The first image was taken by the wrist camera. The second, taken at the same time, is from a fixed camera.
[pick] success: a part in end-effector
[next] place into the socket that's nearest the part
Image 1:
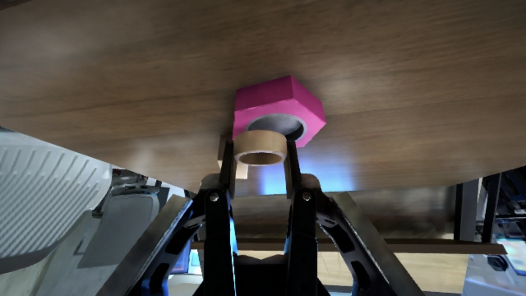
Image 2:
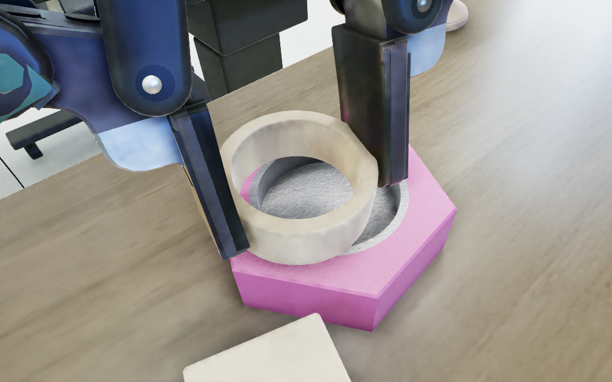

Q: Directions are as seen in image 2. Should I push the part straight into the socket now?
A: Not yet. Swing the part's tail end 3 degrees left and 5 degrees farther from the camera, pivoting on its leading end. Shift the part 9 mm right and 8 mm farther from the camera. Then slide it straight in.
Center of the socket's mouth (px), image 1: x=275, y=132
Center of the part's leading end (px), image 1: x=260, y=141
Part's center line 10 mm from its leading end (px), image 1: x=260, y=153
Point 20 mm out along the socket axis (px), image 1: x=276, y=156
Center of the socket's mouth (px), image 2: x=328, y=189
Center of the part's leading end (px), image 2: x=296, y=199
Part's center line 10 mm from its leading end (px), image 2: x=296, y=176
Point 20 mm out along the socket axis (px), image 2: x=327, y=138
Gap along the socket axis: 6 mm
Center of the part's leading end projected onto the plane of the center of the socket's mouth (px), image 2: x=298, y=212
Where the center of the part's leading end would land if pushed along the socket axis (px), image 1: x=260, y=135
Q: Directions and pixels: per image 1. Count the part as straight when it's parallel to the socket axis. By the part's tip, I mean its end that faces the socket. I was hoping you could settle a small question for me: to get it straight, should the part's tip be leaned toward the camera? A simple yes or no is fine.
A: No
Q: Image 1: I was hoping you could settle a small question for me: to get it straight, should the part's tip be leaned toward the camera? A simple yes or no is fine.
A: No
